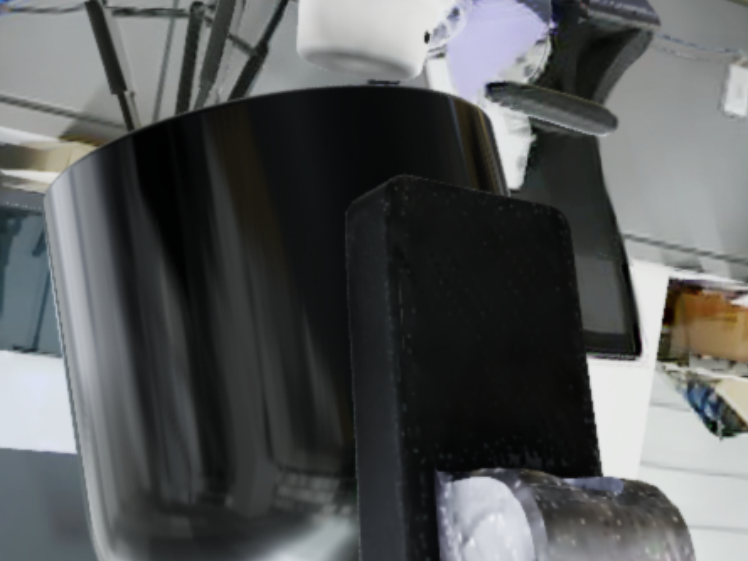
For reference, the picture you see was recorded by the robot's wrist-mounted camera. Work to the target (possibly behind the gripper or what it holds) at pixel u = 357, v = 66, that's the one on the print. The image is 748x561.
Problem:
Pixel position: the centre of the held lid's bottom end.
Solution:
[273, 181]
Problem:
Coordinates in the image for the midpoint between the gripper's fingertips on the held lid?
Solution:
[303, 261]
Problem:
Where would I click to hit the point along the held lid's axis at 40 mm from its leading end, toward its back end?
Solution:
[341, 525]
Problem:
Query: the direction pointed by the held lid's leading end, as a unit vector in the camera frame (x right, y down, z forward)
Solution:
[-0.21, -0.95, 0.24]
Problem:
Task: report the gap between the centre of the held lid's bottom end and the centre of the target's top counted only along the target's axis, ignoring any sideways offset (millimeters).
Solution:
15.1 mm
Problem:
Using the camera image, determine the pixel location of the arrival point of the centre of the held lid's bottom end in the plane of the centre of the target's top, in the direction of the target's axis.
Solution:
[296, 56]
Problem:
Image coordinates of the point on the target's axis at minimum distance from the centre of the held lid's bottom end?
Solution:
[335, 191]
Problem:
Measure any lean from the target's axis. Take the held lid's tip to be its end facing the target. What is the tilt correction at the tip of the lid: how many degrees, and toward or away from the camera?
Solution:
14° toward the camera
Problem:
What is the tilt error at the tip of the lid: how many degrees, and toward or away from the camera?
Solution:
14° away from the camera
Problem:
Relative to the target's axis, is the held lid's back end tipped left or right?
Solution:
Right
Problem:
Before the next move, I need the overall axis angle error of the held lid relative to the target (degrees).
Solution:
25°
